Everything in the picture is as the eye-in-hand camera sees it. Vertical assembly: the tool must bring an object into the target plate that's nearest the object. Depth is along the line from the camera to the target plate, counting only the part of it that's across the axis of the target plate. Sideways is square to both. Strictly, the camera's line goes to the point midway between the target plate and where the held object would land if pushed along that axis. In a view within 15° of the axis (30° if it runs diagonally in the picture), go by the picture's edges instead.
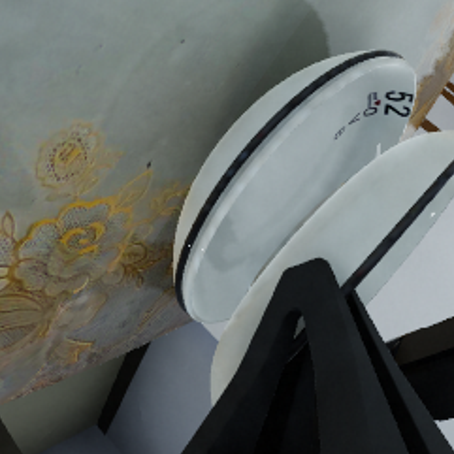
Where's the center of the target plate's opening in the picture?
(318, 203)
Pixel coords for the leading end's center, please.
(312, 247)
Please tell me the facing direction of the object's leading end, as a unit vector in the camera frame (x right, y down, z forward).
[-0.72, -0.59, 0.36]
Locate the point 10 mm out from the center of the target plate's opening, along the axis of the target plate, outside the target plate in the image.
(331, 215)
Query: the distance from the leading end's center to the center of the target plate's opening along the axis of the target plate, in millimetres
18.8
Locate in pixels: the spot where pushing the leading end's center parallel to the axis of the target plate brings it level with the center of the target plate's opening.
(284, 222)
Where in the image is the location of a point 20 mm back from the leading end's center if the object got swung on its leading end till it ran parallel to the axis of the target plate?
(343, 274)
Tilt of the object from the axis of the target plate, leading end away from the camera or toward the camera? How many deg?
0°
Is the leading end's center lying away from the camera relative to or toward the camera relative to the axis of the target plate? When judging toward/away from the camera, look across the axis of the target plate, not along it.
Toward
